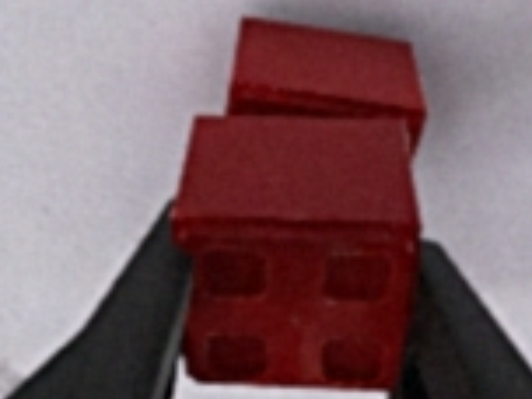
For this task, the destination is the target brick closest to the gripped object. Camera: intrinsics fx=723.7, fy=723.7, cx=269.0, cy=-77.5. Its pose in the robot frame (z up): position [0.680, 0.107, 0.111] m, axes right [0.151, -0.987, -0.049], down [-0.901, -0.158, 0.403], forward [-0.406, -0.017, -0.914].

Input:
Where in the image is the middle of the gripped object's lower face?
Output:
(297, 196)

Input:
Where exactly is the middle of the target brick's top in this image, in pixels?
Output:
(312, 180)

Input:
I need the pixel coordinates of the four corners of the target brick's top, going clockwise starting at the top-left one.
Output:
(235, 94), (421, 123), (381, 258), (213, 232)

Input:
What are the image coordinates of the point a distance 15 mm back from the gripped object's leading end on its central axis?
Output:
(295, 279)

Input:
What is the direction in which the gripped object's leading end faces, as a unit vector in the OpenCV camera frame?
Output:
[0.05, -0.41, 0.91]

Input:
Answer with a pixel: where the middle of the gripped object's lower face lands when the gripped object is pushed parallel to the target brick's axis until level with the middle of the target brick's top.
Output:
(297, 180)

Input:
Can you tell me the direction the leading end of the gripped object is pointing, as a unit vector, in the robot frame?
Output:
[0.01, 0.00, -1.00]

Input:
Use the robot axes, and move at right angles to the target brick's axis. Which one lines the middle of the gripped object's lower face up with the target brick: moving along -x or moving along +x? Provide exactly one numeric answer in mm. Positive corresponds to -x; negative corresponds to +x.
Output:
-0.4

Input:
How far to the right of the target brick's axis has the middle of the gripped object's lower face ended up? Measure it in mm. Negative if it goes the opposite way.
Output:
-2.4

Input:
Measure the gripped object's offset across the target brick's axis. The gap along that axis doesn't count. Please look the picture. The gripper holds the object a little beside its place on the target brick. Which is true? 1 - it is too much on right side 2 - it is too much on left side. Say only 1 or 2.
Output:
2

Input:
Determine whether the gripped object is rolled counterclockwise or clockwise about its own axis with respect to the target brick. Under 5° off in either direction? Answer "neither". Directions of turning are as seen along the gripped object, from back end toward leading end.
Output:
Counterclockwise

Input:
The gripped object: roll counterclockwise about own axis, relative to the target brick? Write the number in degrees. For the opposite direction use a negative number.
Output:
+9

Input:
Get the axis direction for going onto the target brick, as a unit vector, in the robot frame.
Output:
[0.00, 0.00, -1.00]

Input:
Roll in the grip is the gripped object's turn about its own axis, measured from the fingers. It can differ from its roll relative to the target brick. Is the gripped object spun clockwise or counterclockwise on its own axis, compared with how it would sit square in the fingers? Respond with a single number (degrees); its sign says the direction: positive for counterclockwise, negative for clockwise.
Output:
+9

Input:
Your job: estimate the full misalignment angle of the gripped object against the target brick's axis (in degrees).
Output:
0
